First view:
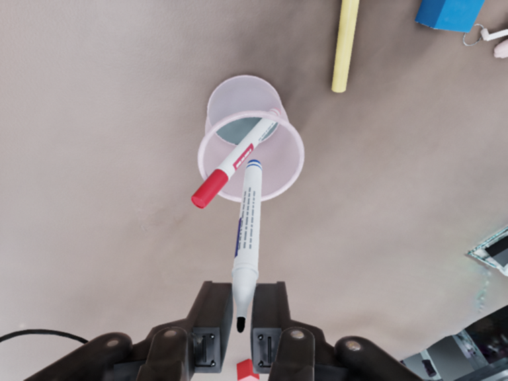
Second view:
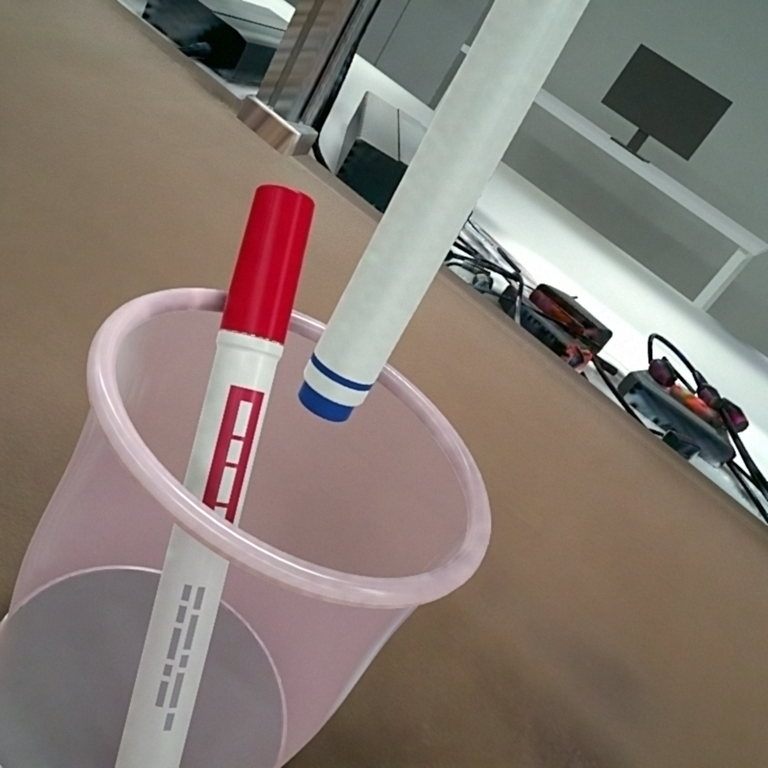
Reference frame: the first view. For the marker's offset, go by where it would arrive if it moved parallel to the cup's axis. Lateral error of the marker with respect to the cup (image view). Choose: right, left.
Right
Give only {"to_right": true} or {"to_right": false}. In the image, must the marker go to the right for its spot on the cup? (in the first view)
{"to_right": false}
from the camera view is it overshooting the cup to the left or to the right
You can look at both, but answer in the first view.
to the right
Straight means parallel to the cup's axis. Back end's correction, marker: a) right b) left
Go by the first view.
a
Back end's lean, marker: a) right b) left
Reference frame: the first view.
b
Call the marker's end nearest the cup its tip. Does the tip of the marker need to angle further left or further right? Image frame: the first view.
Further left
